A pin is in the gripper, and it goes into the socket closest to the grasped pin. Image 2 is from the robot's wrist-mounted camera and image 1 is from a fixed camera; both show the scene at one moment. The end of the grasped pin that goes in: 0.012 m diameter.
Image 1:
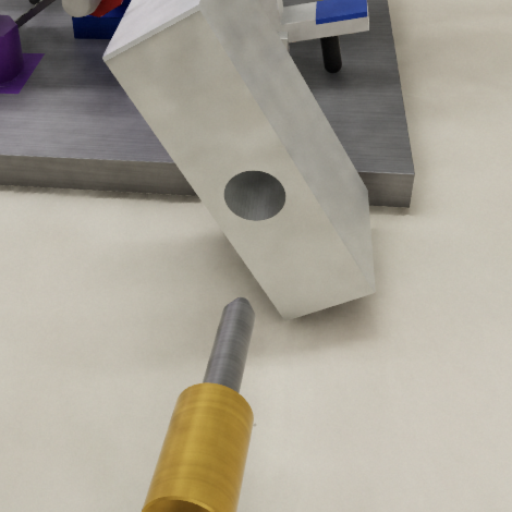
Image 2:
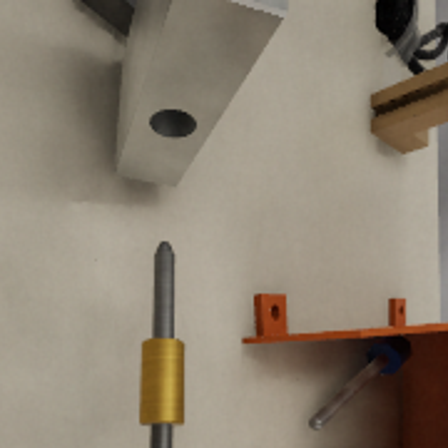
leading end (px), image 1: [241, 303]
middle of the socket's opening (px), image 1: [254, 196]
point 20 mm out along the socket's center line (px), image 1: [247, 254]
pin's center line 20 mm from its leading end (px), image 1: [224, 373]
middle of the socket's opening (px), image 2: [173, 124]
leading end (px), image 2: [164, 243]
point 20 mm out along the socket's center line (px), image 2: [168, 193]
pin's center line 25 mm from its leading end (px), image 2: [163, 328]
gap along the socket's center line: 34 mm
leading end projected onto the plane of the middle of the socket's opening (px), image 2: [173, 124]
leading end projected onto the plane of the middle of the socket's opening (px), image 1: [255, 196]

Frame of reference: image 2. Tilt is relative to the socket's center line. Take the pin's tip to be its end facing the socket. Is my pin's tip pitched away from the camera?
Yes.

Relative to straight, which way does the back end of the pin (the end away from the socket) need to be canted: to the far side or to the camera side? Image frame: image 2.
Far side

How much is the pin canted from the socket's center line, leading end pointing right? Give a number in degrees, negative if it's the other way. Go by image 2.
-3

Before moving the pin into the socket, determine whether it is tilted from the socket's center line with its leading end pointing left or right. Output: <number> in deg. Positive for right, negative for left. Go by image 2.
-3
